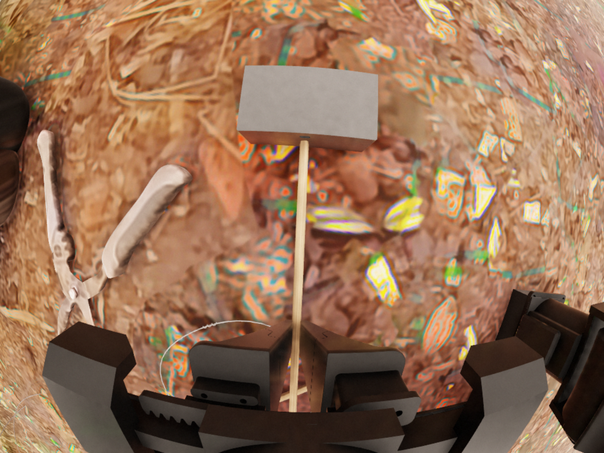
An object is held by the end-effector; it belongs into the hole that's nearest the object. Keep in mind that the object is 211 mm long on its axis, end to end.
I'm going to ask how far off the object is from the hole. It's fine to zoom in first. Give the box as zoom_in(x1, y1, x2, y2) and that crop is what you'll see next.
zoom_in(270, 100, 370, 200)
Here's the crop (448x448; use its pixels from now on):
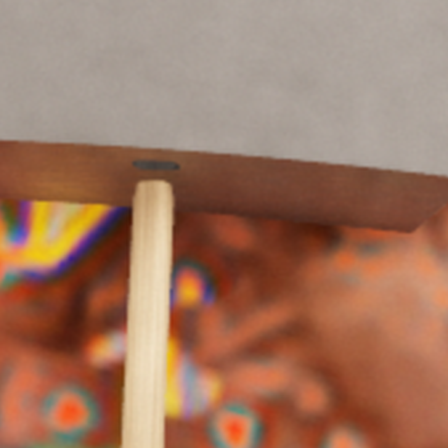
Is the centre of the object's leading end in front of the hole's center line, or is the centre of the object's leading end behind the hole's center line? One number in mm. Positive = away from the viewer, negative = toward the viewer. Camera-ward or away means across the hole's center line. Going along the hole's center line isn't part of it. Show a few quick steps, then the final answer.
Leading end at [154, 185], hole at [156, 165]
Gap along the axis ≈ 0.8 mm
Pushed straight in, it lands at [154, 179]
Its miss has a component of 14.1 px away from the viewer
Scale that way ≈ 1.8 px/mm
Offset = 14.1 / 1.8 = 7.8 mm
Answer: 7.8
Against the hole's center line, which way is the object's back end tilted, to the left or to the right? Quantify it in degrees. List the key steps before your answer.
Leading end at [154, 185]
20 mm back along its center line: [147, 335]
If it were straight, that would be at [142, 337]
The difference has a component of 4.3 px to the right
At about 7.89 px/mm, that's 4.3 / 7.89 = 0.5 mm
Its back end leans asin(0.5 / 20) = 1° that way, so its leading end points to the left
Answer: 1 deg right
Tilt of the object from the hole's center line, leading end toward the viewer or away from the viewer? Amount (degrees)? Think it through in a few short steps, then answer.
If it were straight, the object would be seen about 77° from end-on
It's seen about 72° from end-on
Its back end leans 77 - 72 = 5° toward the viewer, so its leading end points away from the viewer
Answer: 5 deg away
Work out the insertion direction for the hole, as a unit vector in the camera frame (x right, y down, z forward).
[0.07, -0.99, -0.10]
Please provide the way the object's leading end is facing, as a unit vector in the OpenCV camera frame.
[0.04, -1.00, 0.00]
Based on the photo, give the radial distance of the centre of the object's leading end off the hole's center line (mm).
7.8
